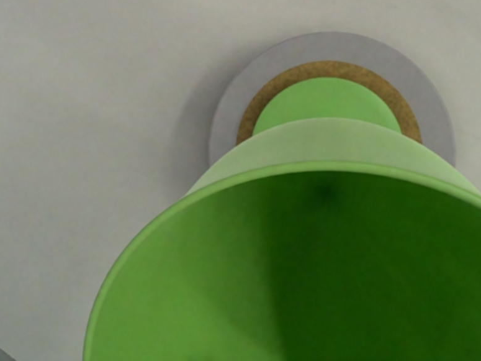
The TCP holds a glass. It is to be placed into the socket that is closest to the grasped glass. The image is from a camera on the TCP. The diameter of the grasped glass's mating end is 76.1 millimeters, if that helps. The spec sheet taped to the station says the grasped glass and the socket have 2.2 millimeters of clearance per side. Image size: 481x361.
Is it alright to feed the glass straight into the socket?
No. Tilt the glass's tail end 12 degrees toward the top of the picture, pivoting on its leading end. Then slide it straight in.

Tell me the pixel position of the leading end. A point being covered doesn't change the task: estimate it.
(324, 151)

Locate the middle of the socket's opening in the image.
(325, 152)

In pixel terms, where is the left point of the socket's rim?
(251, 151)

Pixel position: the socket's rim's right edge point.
(404, 152)

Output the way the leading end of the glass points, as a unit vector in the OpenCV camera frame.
[0.18, -0.18, 0.97]

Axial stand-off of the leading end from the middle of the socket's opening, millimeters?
Unclear when looking along the axis: probably 0 to 17 mm. A look from the side would settle it.

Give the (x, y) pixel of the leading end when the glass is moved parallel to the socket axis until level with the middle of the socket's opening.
(325, 151)

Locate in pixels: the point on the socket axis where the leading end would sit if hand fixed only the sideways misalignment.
(324, 152)
